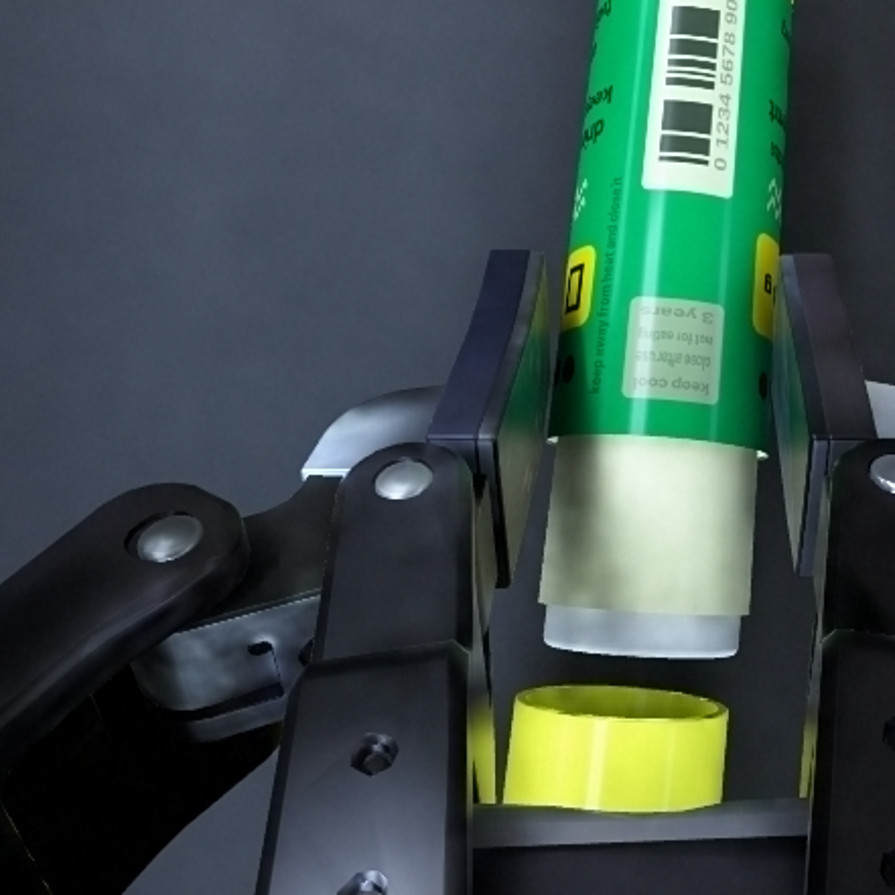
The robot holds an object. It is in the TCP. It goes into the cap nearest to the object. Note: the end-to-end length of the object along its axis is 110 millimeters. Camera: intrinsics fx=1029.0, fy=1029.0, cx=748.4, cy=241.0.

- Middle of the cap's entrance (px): (622, 701)
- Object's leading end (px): (641, 649)
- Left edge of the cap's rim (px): (526, 695)
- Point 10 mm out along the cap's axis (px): (630, 628)
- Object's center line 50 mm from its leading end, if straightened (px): (677, 270)
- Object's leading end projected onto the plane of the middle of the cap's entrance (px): (633, 729)
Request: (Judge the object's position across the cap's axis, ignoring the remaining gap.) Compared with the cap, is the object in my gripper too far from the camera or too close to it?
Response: It's too close to the camera.
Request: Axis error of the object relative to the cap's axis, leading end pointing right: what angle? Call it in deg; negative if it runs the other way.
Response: 1
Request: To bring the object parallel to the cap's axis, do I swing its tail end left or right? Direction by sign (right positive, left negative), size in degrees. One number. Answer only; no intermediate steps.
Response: 1
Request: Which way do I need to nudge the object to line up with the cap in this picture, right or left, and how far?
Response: Left, 1.8 mm
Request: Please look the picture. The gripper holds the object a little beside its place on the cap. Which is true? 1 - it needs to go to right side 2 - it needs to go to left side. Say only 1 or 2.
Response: 2
